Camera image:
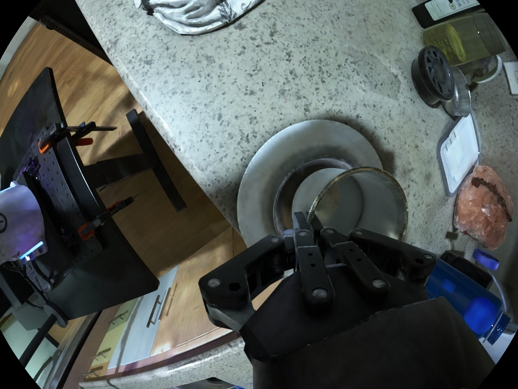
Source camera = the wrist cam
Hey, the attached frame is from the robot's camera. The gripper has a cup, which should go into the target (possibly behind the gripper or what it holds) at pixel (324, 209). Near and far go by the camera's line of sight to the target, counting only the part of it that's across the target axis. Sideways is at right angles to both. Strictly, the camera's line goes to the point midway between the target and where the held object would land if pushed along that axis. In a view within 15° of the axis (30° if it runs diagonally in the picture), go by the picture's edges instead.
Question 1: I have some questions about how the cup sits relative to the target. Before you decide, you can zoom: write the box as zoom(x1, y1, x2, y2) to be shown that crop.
zoom(230, 90, 420, 280)
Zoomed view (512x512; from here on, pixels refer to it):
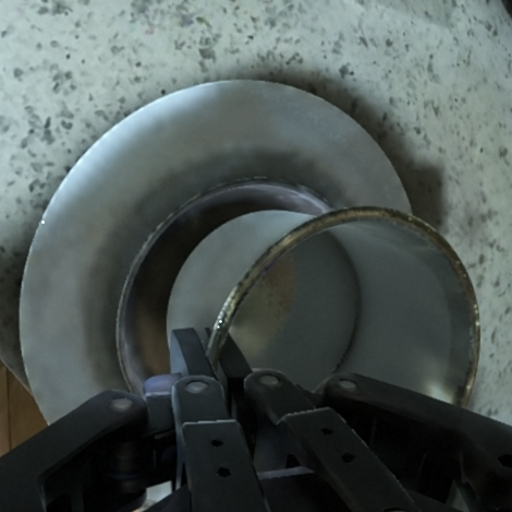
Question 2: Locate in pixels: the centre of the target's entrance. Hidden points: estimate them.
[255, 322]
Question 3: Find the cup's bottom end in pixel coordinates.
[269, 317]
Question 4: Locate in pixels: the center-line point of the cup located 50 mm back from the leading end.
[319, 350]
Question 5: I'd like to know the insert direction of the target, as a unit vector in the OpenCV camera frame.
[-0.14, -0.24, 0.96]
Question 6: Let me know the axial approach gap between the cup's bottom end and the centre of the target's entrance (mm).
17.4 mm
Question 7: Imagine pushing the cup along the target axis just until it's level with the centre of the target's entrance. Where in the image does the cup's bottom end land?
[252, 306]
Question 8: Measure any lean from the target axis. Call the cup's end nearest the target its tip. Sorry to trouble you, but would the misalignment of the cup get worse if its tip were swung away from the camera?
Yes
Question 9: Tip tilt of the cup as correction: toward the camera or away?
As correction, the tip should be tilted 8° toward the camera.
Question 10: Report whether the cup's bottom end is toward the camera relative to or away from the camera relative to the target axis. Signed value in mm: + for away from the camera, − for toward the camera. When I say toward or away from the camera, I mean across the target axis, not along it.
-6.6
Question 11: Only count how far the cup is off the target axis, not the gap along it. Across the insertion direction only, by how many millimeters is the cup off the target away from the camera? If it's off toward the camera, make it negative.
-6.6 mm
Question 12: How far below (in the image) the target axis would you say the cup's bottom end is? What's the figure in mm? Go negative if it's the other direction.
-5.0
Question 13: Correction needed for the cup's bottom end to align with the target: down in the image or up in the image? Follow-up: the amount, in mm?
down, 5.0 mm
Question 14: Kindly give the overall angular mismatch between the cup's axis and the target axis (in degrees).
8°
